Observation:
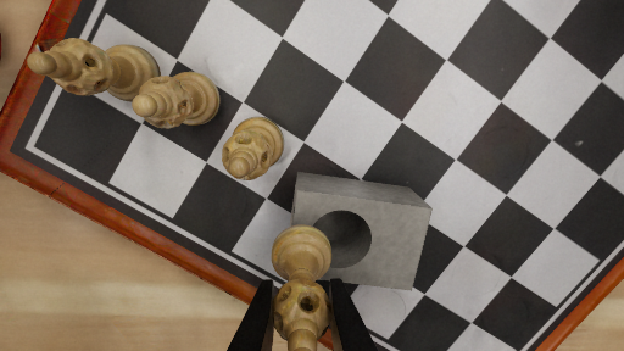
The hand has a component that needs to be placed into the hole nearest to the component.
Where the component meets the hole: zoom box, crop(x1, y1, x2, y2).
crop(160, 131, 380, 351)
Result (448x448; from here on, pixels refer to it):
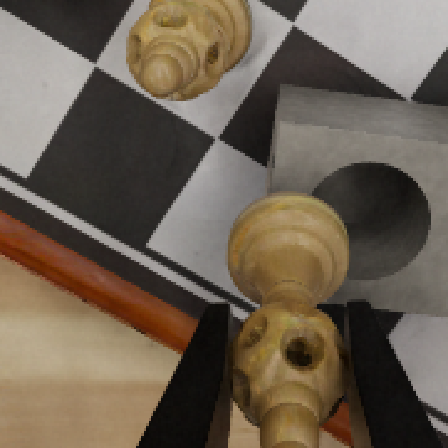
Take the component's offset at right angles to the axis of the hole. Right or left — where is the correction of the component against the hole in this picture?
Right
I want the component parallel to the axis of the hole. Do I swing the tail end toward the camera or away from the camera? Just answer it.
Toward
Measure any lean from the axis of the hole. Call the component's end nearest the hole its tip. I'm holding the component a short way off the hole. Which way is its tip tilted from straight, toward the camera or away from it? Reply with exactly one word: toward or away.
toward
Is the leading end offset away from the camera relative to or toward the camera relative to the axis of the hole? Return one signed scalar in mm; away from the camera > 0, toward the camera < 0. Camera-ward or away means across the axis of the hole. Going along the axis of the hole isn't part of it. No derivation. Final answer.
0
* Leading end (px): (288, 240)
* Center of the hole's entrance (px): (366, 222)
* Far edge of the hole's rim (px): (373, 279)
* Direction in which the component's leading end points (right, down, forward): [-0.02, -0.33, 0.95]
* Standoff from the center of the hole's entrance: 4 mm
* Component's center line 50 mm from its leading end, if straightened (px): (289, 380)
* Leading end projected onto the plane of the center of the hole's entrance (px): (288, 233)
